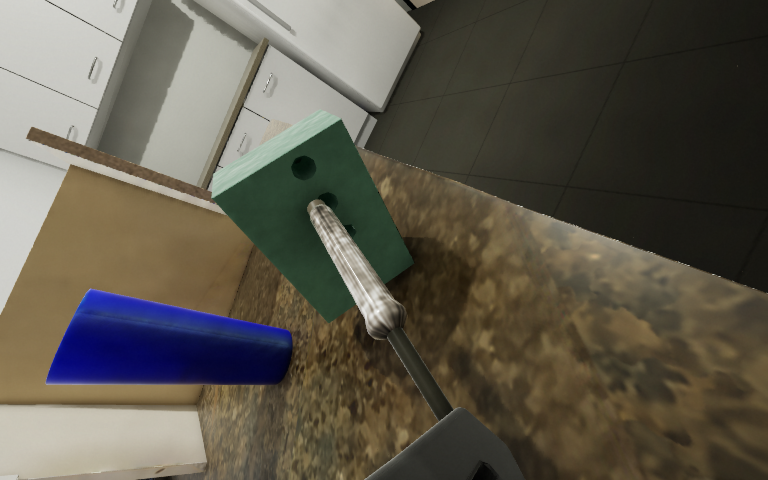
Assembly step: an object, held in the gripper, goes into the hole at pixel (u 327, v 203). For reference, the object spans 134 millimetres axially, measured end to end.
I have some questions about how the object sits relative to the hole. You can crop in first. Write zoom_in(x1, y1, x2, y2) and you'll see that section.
zoom_in(280, 160, 380, 260)
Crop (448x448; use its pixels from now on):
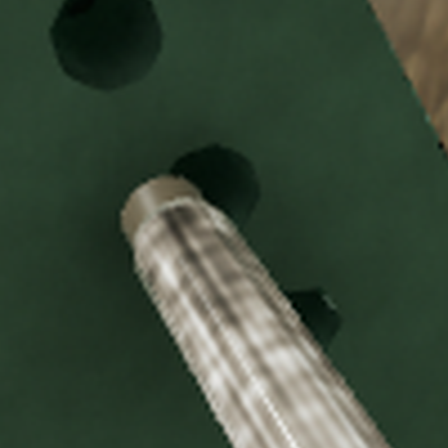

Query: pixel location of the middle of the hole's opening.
(210, 194)

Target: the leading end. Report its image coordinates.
(159, 207)

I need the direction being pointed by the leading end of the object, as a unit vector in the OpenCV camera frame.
[-0.47, -0.60, 0.65]

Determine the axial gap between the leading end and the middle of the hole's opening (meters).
0.0112

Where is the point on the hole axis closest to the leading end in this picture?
(239, 231)

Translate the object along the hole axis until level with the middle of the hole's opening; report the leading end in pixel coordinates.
(134, 169)

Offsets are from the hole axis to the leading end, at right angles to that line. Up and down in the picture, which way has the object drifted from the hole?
Up

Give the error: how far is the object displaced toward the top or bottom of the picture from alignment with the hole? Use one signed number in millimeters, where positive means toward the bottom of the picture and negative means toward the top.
-4.2 mm

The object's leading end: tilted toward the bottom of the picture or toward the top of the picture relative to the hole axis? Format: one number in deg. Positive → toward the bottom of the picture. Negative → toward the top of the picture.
-11.6

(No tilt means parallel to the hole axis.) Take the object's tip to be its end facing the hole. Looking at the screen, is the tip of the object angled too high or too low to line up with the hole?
Too high

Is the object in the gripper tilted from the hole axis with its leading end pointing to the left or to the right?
Left

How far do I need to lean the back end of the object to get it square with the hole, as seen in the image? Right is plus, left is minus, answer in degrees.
-4.2°

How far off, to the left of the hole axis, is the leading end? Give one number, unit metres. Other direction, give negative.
0.0081

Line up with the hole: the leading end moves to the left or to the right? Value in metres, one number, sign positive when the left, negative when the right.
-0.0081
